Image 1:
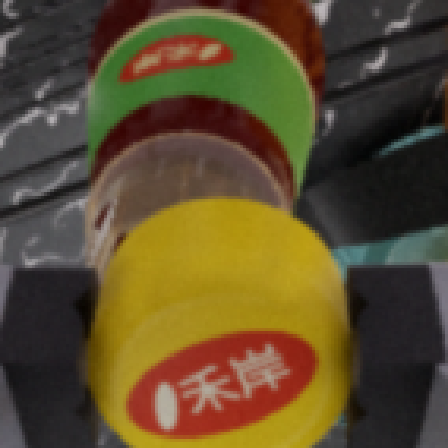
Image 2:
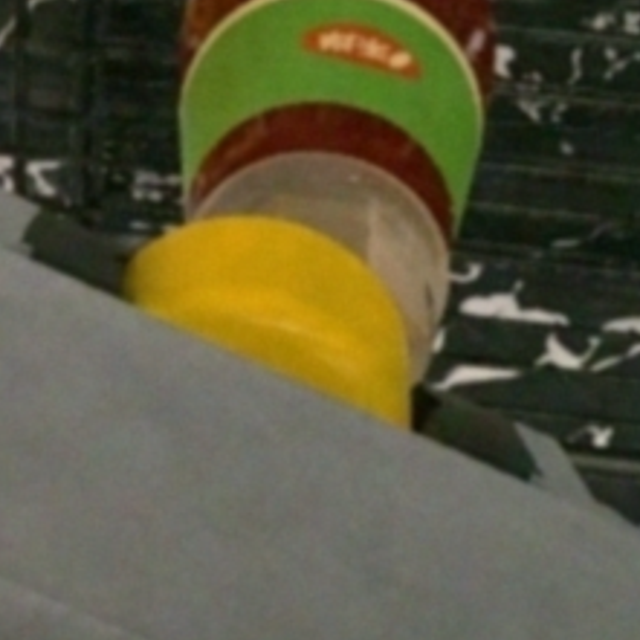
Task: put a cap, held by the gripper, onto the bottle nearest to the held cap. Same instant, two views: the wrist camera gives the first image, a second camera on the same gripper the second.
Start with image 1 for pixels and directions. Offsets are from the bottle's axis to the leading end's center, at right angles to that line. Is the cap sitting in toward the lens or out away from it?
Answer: in

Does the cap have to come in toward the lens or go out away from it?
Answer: out

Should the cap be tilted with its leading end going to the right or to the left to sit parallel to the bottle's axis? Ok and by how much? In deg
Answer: right, 0.6°

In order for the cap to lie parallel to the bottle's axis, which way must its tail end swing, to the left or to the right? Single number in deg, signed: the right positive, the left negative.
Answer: -0.6

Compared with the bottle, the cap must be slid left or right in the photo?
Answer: Left

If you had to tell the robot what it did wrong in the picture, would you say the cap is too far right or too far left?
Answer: I'd say it's too far right.
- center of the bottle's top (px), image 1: (179, 294)
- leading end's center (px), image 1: (222, 304)
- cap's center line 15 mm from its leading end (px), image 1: (220, 376)
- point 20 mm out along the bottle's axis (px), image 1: (167, 386)
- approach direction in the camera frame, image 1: [0.09, -0.46, 0.88]
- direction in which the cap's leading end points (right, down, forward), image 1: [0.08, -0.47, 0.88]
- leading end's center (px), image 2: (250, 355)
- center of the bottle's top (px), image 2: (304, 363)
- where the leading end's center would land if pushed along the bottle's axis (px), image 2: (253, 341)
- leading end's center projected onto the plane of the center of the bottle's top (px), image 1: (223, 293)

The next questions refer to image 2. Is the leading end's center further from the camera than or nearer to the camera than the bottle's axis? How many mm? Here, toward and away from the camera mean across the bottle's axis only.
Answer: nearer, 1.8 mm

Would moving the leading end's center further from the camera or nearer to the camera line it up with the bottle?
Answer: further
